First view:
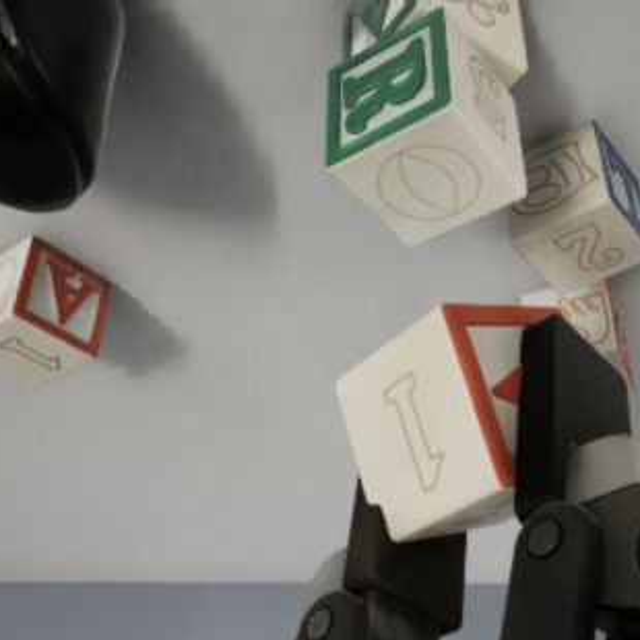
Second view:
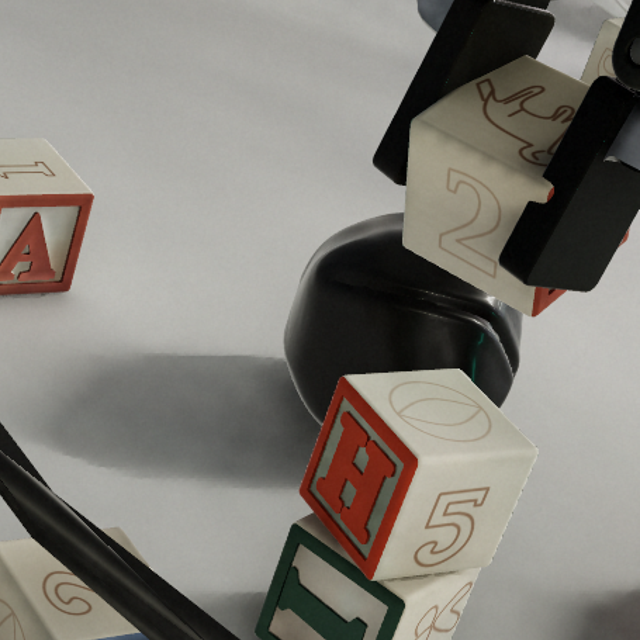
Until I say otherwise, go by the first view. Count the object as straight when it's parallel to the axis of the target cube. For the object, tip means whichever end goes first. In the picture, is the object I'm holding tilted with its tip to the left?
Yes
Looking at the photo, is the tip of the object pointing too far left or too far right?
It's pointing too far left.
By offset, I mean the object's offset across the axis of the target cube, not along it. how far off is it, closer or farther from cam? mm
closer, 1.2 mm
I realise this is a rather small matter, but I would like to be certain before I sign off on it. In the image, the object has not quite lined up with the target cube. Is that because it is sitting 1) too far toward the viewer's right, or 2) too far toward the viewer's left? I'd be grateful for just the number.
1
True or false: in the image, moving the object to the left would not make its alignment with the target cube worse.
True
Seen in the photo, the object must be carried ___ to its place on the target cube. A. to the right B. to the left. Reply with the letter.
B
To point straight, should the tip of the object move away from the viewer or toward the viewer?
away
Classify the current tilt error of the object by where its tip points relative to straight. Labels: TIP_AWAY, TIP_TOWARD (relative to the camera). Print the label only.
TIP_TOWARD
